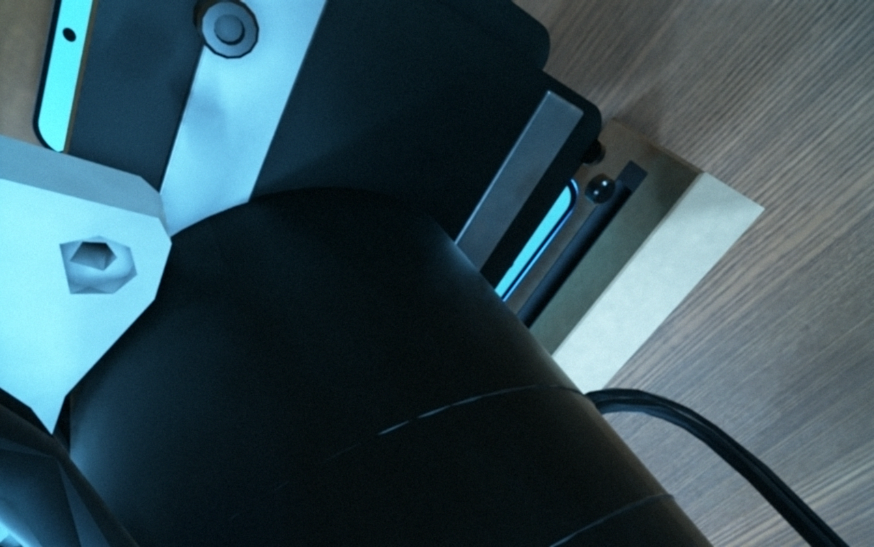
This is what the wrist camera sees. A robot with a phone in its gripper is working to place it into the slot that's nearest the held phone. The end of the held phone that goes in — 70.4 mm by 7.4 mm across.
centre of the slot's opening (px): (548, 287)
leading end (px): (519, 275)
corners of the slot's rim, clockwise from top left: (617, 178), (632, 191), (488, 381), (483, 360)
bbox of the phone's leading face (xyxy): [468, 192, 582, 348]
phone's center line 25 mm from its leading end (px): (455, 239)
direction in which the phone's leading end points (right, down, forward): [0.86, 0.45, 0.22]
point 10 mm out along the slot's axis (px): (521, 274)
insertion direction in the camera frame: [0.88, 0.39, 0.27]
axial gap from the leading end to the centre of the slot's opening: 3.8 mm
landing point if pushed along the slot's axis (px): (529, 279)
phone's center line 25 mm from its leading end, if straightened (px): (454, 244)
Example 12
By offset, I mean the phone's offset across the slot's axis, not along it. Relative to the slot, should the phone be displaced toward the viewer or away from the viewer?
Toward the viewer
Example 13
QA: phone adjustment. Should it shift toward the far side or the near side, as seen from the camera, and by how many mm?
Near side, 14.1 mm
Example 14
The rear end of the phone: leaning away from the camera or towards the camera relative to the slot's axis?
away
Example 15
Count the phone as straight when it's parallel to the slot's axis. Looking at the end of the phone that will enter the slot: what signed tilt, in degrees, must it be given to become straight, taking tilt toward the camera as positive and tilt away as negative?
-3.2°
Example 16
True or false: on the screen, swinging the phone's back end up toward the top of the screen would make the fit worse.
True
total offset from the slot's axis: 14.1 mm
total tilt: 4.7 degrees
